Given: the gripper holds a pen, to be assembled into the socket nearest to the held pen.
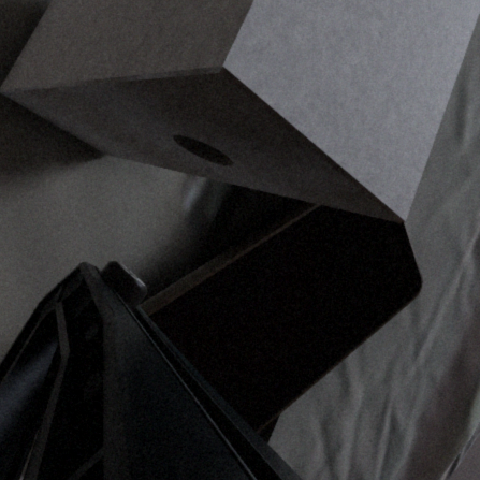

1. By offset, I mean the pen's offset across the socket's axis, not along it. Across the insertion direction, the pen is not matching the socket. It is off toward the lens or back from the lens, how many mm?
Toward the lens, 2.0 mm.

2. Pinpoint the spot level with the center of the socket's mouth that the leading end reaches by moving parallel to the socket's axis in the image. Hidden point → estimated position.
(193, 144)

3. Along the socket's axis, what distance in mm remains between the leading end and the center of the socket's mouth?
29.3 mm

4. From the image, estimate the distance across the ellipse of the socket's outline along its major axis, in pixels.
66 px

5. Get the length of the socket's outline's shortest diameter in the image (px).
14 px

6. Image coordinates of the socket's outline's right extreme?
(232, 165)

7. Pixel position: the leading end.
(131, 273)

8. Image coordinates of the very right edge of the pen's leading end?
(150, 290)

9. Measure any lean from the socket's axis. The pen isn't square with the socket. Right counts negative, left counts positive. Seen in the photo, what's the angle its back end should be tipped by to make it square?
-14°

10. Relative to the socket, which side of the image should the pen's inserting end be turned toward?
Left

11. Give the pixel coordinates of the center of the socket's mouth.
(202, 150)

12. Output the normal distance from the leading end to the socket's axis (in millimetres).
3.2 mm
